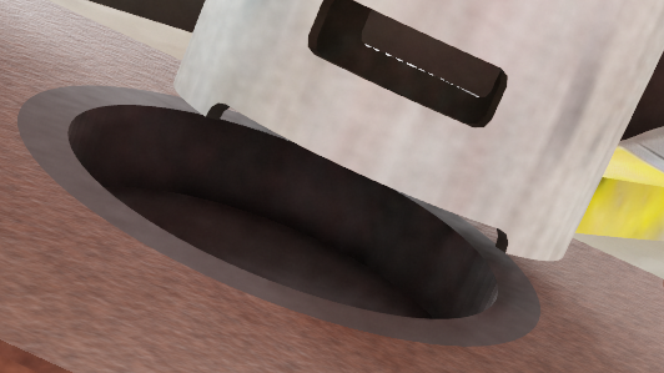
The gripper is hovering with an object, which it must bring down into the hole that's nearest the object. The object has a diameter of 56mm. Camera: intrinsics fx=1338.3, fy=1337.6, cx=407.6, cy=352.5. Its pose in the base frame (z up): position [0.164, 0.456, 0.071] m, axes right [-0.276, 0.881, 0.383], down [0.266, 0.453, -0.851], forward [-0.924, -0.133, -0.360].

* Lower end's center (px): (372, 166)
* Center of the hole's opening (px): (291, 203)
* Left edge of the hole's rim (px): (77, 115)
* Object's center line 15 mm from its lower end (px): (418, 61)
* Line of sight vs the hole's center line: 73 deg
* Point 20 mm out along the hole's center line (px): (347, 61)
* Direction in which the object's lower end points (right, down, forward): [-0.41, 0.88, 0.25]
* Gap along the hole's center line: 7.3 mm
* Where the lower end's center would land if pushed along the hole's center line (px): (352, 215)
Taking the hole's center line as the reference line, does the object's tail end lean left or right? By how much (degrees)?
1 deg right
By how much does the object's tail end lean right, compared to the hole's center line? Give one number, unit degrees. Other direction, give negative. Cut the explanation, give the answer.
+1
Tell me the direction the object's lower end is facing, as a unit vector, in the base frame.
[0.11, 0.01, -0.99]
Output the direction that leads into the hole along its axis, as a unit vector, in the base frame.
[0.00, 0.00, -1.00]
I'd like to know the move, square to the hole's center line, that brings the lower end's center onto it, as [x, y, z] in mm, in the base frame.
[7.7, -6.3, 0.0]
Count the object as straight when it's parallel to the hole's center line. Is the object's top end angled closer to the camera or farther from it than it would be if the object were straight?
It's angled farther from the camera.
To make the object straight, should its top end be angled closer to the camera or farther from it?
It should be angled closer to the camera.
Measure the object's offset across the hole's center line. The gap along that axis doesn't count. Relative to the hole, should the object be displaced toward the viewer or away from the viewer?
Toward the viewer
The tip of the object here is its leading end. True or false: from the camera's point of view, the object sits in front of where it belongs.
False
